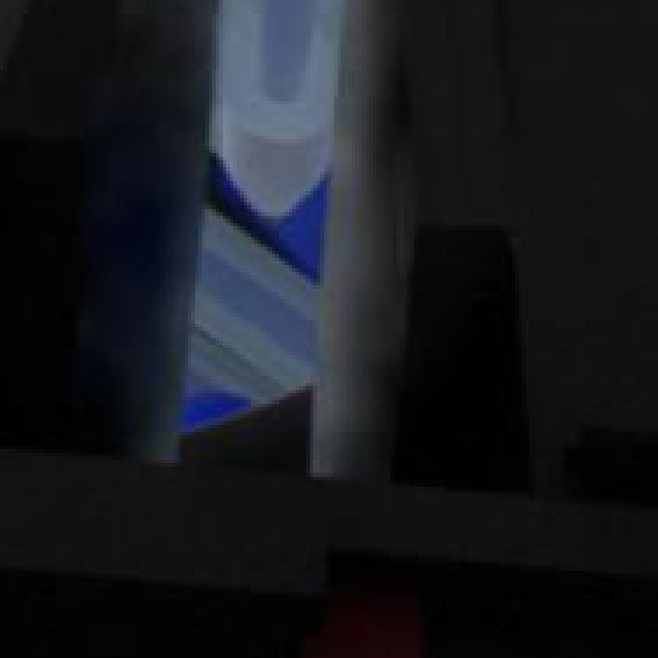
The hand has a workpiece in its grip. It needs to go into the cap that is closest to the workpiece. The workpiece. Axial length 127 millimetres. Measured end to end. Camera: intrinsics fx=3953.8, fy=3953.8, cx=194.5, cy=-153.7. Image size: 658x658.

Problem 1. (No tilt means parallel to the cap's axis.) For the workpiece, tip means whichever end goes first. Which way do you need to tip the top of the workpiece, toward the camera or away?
away
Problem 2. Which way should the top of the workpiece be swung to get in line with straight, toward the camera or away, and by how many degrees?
Away from the camera, 5°
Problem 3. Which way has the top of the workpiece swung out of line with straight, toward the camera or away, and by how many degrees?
Toward the camera, 5°
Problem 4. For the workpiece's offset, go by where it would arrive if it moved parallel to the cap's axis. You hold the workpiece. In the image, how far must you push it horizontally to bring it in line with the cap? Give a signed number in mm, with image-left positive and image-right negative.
+1.4 mm
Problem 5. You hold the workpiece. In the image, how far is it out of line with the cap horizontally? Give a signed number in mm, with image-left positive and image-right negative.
-1.4 mm
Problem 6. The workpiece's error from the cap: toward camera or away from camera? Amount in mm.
Away from camera, 7.4 mm.
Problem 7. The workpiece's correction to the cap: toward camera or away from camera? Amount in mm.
Toward camera, 7.4 mm.
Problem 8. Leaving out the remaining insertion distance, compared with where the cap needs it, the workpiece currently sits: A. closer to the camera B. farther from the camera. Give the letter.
B
